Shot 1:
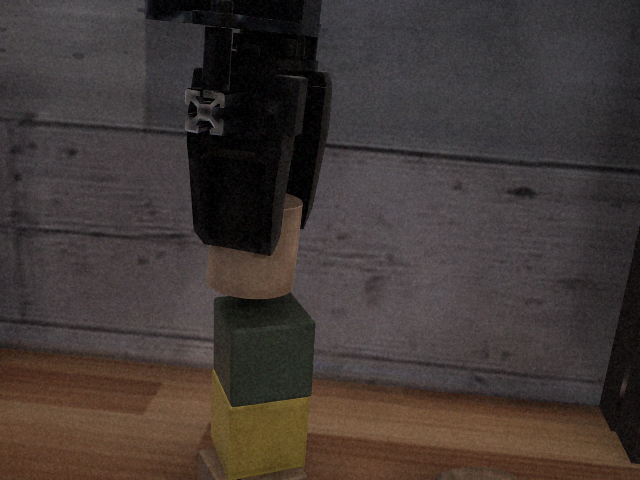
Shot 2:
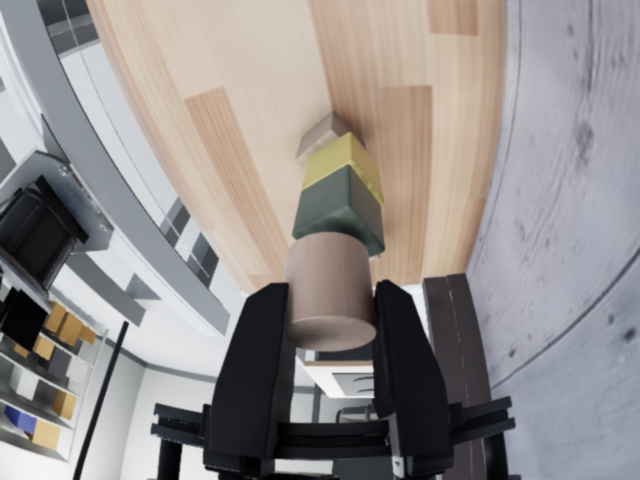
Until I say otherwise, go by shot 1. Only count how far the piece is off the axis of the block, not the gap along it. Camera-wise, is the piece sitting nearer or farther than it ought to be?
nearer

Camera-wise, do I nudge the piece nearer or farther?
farther

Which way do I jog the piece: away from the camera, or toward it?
away

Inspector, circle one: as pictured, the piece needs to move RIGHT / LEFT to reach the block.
Right

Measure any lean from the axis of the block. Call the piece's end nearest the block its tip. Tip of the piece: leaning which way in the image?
Left

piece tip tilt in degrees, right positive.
-2.6

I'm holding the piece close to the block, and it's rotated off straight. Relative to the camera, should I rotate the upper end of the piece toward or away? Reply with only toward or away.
toward

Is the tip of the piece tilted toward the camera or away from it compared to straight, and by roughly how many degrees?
Toward the camera, 3.4°

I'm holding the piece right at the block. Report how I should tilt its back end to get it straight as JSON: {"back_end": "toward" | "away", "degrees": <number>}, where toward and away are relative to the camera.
{"back_end": "toward", "degrees": 3.4}
